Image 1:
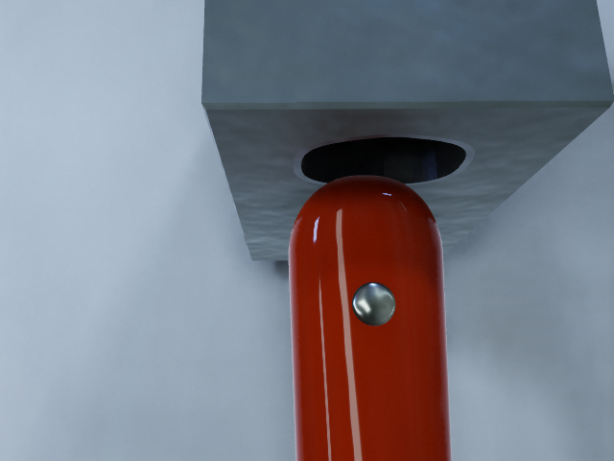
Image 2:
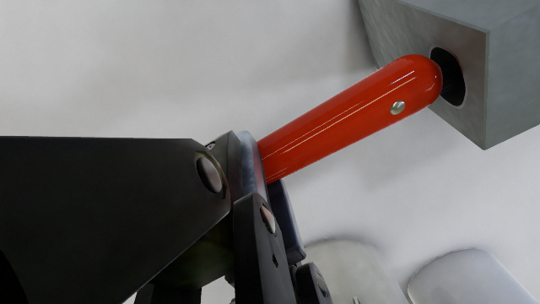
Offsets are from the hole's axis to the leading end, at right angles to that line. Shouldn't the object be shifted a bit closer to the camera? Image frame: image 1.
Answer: Yes

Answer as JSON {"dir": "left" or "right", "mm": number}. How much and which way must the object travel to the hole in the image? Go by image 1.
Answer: {"dir": "right", "mm": 2.6}

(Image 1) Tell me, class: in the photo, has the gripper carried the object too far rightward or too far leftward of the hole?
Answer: It has carried it too far leftward.

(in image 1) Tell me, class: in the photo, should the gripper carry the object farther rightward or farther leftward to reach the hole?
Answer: It should carry it farther rightward.
